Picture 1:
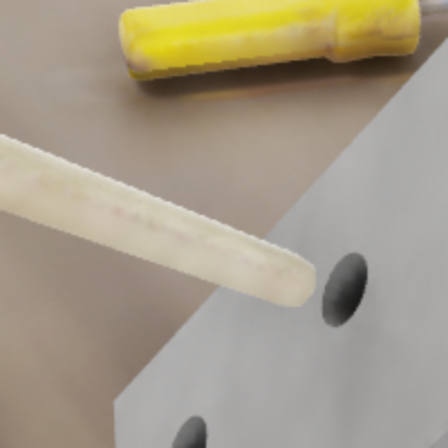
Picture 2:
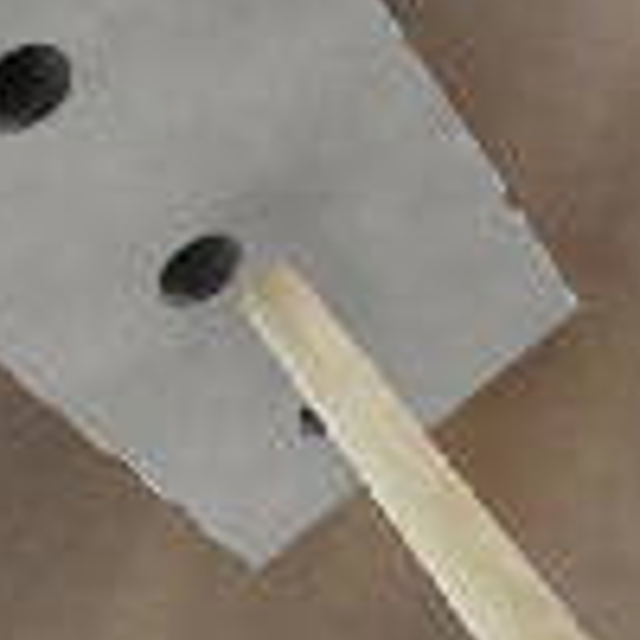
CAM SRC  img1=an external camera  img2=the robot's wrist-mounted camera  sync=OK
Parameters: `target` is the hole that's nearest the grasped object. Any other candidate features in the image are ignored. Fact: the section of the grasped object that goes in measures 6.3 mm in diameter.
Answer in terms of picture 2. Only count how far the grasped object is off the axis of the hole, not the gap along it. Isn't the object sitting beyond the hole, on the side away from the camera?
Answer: No

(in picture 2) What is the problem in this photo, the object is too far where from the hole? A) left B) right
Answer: B

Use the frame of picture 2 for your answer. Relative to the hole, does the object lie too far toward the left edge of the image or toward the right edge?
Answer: It lies too far toward the right edge.
